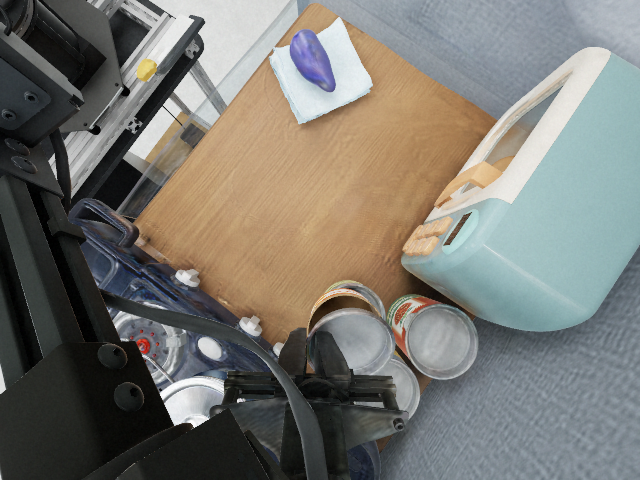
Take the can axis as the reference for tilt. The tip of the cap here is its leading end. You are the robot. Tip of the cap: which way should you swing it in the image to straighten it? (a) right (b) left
a
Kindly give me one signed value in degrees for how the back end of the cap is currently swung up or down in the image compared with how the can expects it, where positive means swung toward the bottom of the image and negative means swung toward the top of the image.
+27°
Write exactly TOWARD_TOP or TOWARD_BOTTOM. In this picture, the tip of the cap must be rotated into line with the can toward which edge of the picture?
TOWARD_BOTTOM
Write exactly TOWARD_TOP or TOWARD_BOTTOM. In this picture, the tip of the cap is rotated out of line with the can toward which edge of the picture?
TOWARD_TOP
